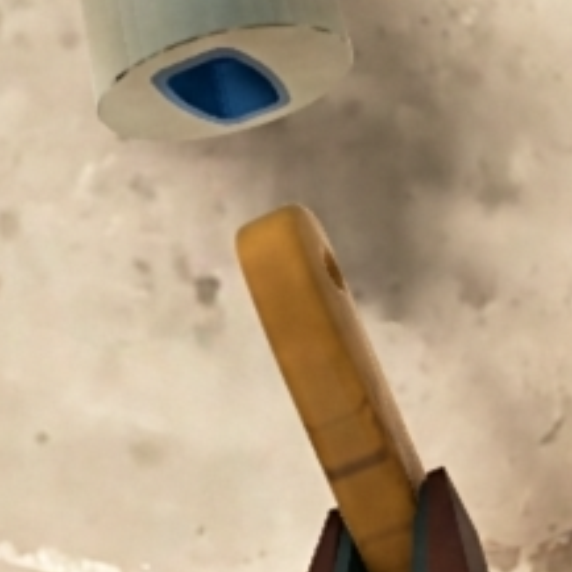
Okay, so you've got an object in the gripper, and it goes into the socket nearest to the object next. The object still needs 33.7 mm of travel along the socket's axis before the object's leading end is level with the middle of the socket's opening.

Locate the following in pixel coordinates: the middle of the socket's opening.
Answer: (227, 91)
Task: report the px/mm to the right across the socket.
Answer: 4.1
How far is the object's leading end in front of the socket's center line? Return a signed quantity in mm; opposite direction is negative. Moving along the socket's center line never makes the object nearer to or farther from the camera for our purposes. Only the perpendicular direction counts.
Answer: 1.7
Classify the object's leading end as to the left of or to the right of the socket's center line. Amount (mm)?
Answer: 3.4 mm right
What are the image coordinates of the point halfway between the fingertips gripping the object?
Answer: (404, 532)
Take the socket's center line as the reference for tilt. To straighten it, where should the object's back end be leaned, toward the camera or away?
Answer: It should be leaned away from the camera.
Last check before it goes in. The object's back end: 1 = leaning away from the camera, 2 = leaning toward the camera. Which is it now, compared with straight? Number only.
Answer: 2
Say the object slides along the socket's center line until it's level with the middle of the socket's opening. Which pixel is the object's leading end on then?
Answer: (240, 85)
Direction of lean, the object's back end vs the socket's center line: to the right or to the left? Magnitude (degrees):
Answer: 6° right
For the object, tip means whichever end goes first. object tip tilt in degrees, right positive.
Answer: -6
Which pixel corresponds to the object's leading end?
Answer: (273, 218)
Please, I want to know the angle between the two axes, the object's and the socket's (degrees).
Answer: 10
